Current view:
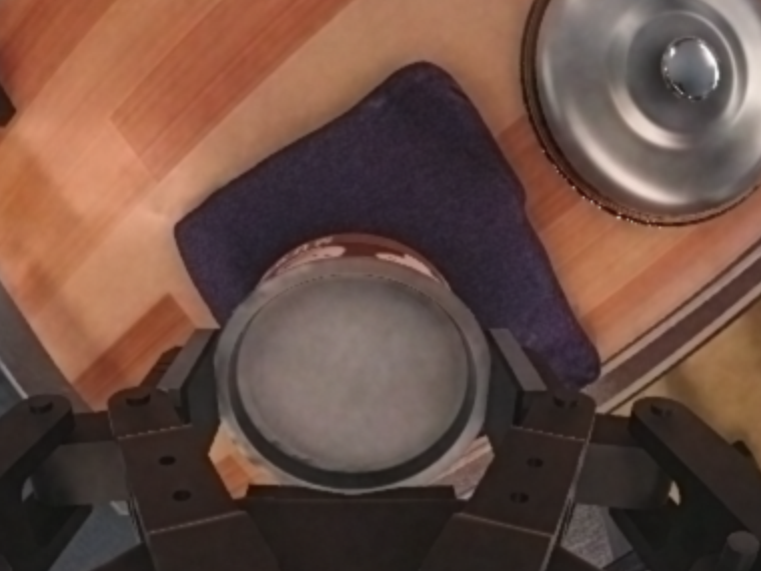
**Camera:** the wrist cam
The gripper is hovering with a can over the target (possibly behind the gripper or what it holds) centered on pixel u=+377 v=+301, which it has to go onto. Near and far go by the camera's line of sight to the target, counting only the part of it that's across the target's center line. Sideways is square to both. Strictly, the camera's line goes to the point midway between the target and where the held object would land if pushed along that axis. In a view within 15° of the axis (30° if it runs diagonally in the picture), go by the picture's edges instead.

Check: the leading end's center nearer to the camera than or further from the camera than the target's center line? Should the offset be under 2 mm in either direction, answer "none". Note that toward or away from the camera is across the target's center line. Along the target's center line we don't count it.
further
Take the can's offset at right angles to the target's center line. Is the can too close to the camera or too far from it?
Too far
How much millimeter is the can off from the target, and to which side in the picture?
0.9 mm to the left
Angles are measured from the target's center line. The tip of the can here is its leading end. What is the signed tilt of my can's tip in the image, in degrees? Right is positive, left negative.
-11.6°
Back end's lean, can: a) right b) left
a
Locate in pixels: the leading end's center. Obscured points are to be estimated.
[352, 338]
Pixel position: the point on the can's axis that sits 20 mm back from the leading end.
[351, 371]
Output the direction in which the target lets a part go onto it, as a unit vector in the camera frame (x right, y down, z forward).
[0.22, -0.19, 0.96]
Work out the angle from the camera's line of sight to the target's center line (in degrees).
18.9
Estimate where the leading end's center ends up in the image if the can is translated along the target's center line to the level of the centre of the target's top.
[359, 326]
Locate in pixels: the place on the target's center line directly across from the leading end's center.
[371, 311]
